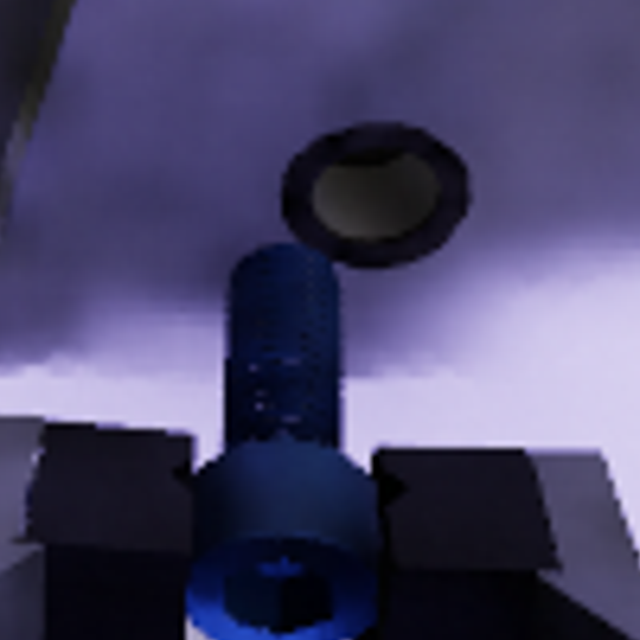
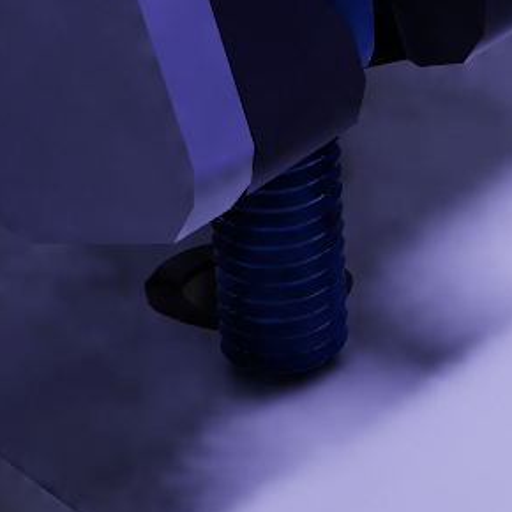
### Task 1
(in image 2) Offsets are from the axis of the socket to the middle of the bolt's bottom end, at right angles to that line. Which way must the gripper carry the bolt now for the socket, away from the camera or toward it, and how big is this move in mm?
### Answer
Away from the camera, 9.3 mm.
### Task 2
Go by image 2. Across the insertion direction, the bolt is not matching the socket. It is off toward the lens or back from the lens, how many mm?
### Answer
Toward the lens, 9.3 mm.
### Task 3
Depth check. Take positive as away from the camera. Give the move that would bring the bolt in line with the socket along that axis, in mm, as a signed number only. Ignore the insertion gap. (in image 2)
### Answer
+9.3
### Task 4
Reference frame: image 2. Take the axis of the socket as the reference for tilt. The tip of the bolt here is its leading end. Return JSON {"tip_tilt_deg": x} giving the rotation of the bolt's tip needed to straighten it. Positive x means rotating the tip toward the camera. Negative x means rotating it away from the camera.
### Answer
{"tip_tilt_deg": 3}
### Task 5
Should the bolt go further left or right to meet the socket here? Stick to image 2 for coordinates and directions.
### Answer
left
